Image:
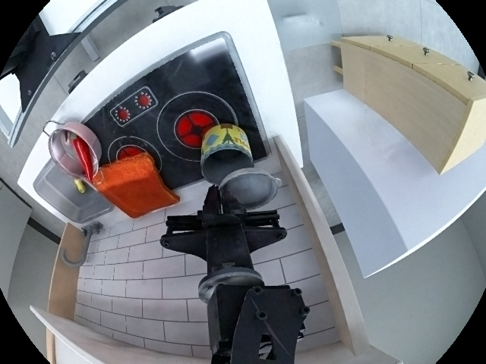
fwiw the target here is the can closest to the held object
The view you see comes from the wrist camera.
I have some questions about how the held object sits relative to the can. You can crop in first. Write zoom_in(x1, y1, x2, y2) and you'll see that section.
zoom_in(170, 110, 330, 270)
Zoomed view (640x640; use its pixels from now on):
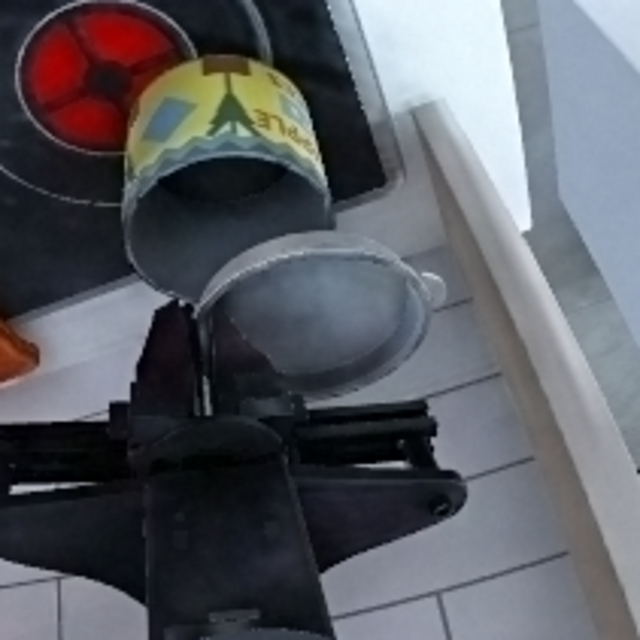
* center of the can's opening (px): (229, 236)
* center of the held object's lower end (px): (306, 308)
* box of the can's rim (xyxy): [128, 156, 327, 302]
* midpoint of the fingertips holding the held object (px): (198, 339)
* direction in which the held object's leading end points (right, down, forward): [-0.13, -0.75, 0.65]
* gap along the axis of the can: 2.9 cm
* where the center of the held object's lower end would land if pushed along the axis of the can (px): (292, 234)

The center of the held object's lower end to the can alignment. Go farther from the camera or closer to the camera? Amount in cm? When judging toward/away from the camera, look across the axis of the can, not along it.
closer, 0.3 cm

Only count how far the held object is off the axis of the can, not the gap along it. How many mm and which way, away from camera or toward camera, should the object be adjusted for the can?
3 mm toward the camera.
